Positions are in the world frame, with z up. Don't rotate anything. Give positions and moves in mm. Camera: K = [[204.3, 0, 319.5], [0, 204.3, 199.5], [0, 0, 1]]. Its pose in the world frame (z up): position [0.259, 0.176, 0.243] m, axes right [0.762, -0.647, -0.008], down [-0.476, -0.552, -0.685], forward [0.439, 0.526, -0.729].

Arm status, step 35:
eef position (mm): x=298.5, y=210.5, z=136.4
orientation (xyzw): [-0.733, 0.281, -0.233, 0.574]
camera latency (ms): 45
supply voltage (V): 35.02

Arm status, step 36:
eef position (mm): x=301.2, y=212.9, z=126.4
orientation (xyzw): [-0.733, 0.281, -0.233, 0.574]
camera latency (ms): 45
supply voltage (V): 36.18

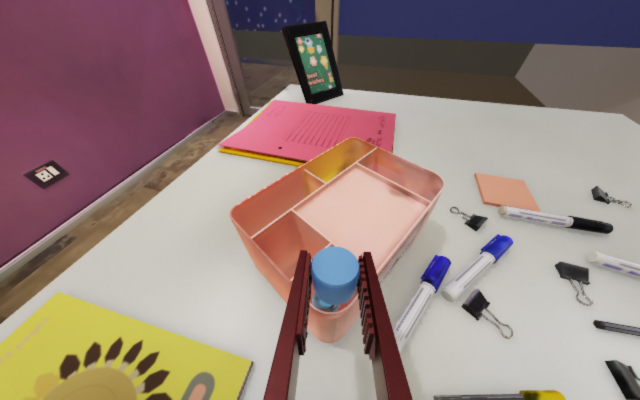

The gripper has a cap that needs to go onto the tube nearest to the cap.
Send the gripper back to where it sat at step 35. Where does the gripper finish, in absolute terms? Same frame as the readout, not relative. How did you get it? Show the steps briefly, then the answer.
Now at x=301.2, y=212.9, z=126.4
Move by x=-2.7, y=-2.4, z=10.0
x: 301.2 - 2.7 = 298.5
y: 212.9 - 2.4 = 210.5
z: 126.4 + 10.0 = 136.4
Final answer: x=298.5, y=210.5, z=136.4

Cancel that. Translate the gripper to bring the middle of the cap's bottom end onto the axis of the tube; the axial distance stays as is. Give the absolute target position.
x=304.4, y=222.4, z=126.4
